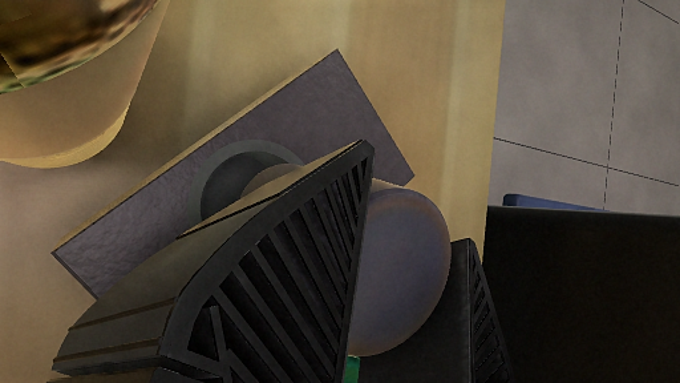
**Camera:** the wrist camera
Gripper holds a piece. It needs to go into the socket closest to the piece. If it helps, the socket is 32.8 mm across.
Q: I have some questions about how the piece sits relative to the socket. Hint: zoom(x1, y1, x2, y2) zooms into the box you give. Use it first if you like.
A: zoom(140, 50, 450, 360)
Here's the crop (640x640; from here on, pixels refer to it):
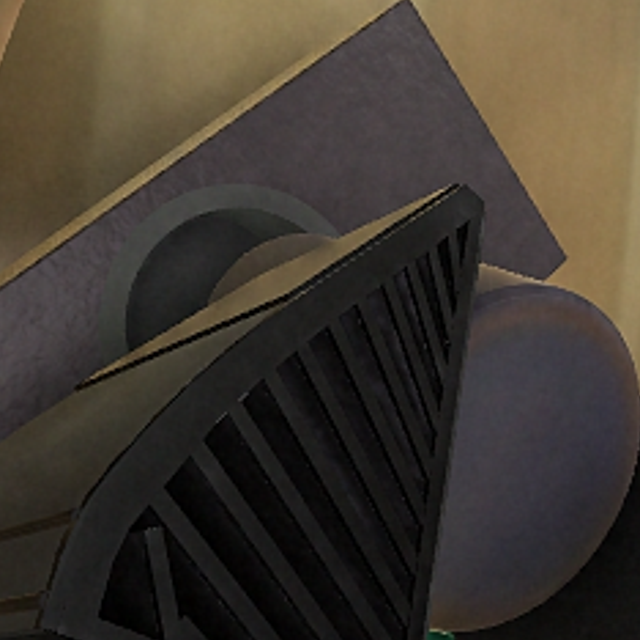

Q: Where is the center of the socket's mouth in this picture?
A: (244, 324)

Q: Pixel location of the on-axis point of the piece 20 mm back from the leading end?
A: (374, 384)

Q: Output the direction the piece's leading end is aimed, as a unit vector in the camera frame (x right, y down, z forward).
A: [-0.52, -0.23, 0.82]

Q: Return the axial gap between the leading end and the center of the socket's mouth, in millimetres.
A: 14.4

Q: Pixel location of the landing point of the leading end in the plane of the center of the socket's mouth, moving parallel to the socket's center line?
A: (261, 329)

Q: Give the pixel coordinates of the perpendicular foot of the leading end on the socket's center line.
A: (279, 329)

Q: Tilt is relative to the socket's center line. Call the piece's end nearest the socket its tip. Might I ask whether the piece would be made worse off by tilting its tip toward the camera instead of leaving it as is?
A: Yes

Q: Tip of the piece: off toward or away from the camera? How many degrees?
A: Toward, 7°

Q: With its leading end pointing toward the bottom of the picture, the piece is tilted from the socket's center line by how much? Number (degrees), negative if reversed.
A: -12

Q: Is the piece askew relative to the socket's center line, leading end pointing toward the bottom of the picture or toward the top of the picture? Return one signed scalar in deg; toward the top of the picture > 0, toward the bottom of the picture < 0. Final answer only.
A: 12

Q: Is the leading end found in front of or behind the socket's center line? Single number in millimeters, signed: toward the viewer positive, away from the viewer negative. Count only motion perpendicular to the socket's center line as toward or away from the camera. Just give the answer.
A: -2.6
